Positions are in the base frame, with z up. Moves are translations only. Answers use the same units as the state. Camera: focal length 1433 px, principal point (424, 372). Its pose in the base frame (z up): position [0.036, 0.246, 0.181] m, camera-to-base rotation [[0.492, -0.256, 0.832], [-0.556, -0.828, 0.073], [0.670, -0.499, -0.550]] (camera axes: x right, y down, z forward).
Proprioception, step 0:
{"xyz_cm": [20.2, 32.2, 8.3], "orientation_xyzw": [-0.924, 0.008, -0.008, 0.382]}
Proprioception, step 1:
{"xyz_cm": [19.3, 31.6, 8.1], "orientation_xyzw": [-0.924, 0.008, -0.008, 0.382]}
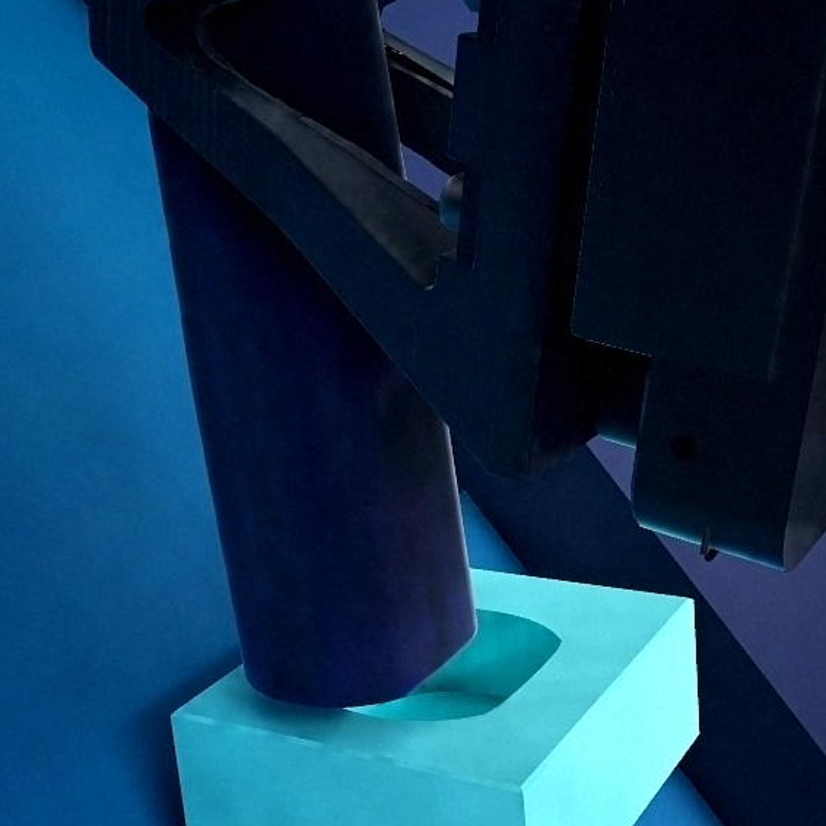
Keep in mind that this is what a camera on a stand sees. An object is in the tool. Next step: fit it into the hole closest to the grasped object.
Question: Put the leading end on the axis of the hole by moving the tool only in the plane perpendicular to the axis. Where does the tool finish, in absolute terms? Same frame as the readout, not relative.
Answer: [20.5, 31.3, 8.5]
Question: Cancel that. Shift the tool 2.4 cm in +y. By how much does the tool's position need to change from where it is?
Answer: [0.0, 2.4, 0.0]
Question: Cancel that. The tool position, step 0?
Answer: [20.2, 32.2, 8.3]
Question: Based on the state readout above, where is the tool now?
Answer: [19.3, 31.6, 8.1]
